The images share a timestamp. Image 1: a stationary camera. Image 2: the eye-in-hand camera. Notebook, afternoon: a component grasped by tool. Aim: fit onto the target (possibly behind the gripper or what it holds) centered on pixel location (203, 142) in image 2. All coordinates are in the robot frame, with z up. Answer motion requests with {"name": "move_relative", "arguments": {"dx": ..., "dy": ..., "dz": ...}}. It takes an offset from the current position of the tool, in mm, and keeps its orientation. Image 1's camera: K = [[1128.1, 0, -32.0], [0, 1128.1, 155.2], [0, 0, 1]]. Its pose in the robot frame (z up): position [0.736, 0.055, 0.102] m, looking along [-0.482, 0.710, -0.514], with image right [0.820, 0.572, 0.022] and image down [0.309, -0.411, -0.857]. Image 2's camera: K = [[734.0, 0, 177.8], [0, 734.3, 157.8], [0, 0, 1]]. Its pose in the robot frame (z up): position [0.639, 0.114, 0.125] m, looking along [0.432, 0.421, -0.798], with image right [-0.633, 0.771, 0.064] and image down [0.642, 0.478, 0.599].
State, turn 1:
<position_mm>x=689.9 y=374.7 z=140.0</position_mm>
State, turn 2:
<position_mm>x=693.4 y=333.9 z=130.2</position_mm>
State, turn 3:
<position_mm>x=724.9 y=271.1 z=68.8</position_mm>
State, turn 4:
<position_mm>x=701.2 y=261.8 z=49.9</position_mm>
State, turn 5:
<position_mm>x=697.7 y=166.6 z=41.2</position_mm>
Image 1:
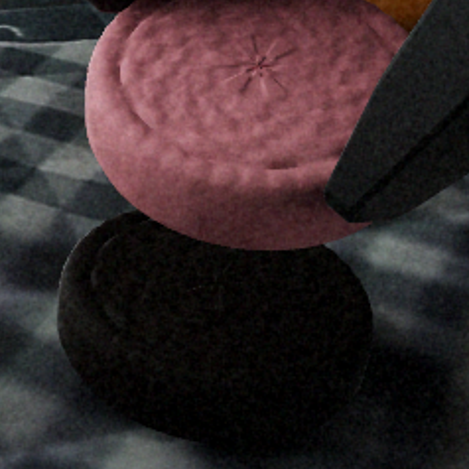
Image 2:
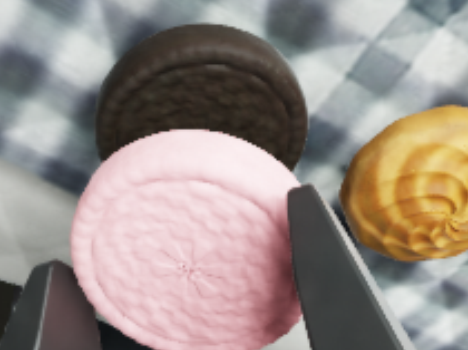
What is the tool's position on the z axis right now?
41.2 mm

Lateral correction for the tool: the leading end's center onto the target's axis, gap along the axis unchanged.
{"name": "move_relative", "arguments": {"dx": -1.8, "dy": 2.4, "dz": 0.0}}

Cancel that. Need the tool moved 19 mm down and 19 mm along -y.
{"name": "move_relative", "arguments": {"dx": 0.0, "dy": -19.0, "dz": -19.0}}
